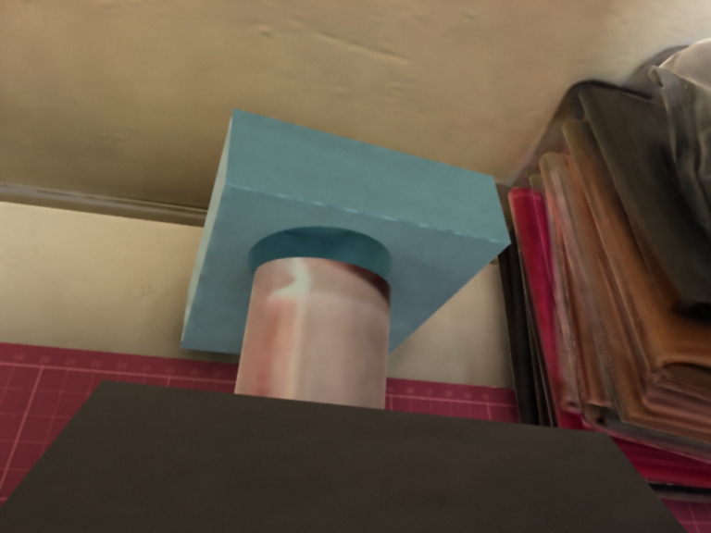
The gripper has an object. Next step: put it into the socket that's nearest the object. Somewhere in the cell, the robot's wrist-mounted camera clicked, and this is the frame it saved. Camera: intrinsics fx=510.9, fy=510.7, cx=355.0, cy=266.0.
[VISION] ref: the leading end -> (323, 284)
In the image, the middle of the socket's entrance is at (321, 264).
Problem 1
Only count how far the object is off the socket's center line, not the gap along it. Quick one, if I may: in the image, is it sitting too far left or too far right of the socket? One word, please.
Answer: right
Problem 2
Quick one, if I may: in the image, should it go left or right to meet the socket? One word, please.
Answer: left
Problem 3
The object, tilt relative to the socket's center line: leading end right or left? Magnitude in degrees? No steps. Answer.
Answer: Right, 7°
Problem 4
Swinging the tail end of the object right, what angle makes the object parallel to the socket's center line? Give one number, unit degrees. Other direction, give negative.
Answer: 7
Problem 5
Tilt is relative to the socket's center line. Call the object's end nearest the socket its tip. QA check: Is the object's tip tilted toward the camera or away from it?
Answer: The tip is tilted 7° toward the camera.
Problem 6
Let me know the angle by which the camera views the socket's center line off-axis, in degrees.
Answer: 57°
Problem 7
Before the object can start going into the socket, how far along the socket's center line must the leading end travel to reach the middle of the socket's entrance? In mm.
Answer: 8 mm
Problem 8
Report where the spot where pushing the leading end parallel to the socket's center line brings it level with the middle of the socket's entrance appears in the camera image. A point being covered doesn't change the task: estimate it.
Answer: (323, 264)
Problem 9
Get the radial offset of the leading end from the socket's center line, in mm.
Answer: 1 mm
